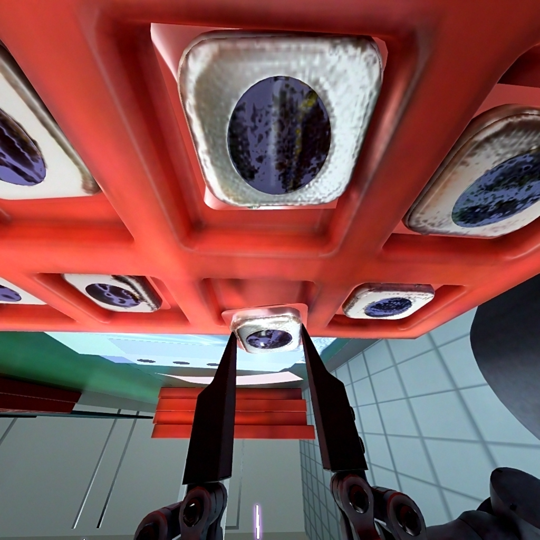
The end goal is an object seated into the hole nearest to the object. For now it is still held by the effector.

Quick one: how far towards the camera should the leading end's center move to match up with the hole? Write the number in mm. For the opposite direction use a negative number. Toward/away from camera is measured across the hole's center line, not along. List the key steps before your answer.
Leading end at (268, 323), hole at (258, 308)
Gap along the axis ≈ 5.6 mm
Pushed straight in, it lands at (268, 315)
Its miss has a component of 6.4 px further from the camera
Scale that way ≈ 0.74 px/mm
Offset = 6.4 / 0.74 = 8.6 mm
=> +8.6

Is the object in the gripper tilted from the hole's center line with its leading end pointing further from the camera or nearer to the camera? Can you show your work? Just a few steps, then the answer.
Leading end at (268, 323)
10 mm back along its center line: (269, 340)
If it were straight, that would be at (268, 340)
The difference has a component of 0.5 px nearer to the camera
At about 0.59 px/mm, that's 0.5 / 0.59 = 0.8 mm
Its back end leans asin(0.8 / 10) = 5° that way, so its leading end points further from the camera
=> Further

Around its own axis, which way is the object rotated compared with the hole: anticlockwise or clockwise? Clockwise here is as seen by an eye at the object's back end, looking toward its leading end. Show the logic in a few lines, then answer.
Across its leading end, its midline runs from (236, 327) to (300, 320)
Matched to the hole, that would run from (235, 324) to (300, 323)
So it's rolled about 9° anticlockwise
=> Anticlockwise

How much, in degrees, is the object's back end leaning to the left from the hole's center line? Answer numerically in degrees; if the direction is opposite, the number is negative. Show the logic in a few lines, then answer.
Leading end at (268, 323)
10 mm back along its center line: (269, 340)
If it were straight, that would be at (268, 340)
The difference has a component of 0.9 px to the right
At about 1.75 px/mm, that's 0.9 / 1.75 = 0.5 mm
Its back end leans asin(0.5 / 10) = 3° that way, so its leading end points to the left
=> -3

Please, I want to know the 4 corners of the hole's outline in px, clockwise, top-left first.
(196, 277), (321, 282), (299, 329), (216, 326)

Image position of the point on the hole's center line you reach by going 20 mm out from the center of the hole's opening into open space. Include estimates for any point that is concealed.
(257, 343)

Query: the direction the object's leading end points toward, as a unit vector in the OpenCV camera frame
[-0.05, -0.73, 0.68]
